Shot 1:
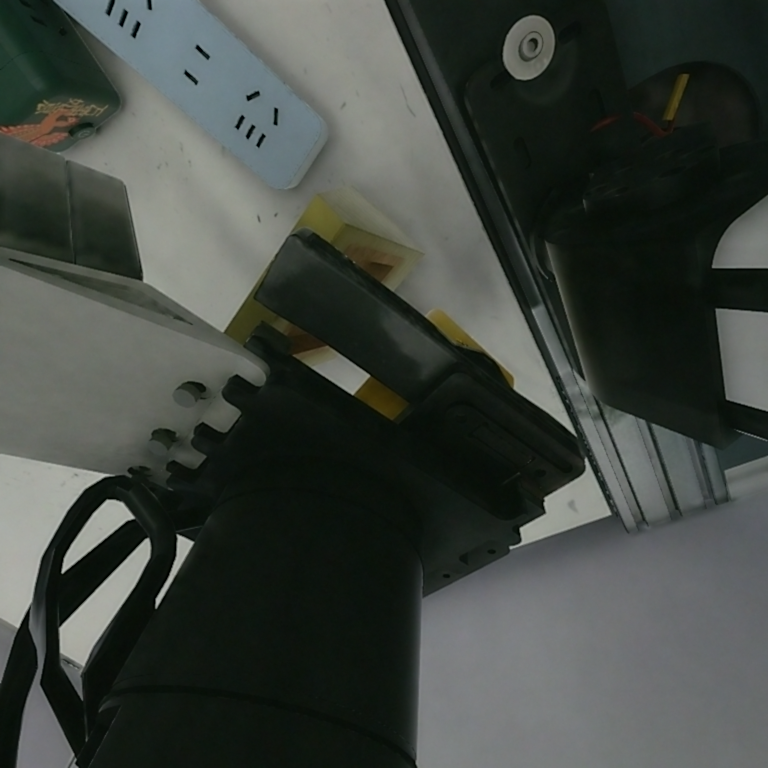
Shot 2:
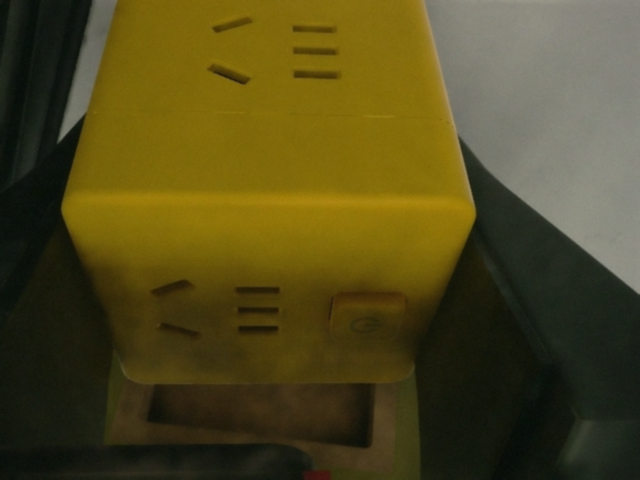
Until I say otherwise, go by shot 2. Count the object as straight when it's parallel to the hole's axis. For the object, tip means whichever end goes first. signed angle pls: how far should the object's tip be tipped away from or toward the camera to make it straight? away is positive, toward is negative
+8°

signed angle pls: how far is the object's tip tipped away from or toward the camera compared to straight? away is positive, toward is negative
-8°

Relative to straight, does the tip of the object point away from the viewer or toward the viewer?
toward

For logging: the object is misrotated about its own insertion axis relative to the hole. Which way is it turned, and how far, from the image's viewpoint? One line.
counterclockwise 8 degrees

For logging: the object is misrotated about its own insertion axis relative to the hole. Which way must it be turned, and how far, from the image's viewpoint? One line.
clockwise 8 degrees

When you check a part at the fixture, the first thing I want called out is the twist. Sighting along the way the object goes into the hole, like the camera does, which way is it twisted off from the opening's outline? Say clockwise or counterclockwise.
counterclockwise
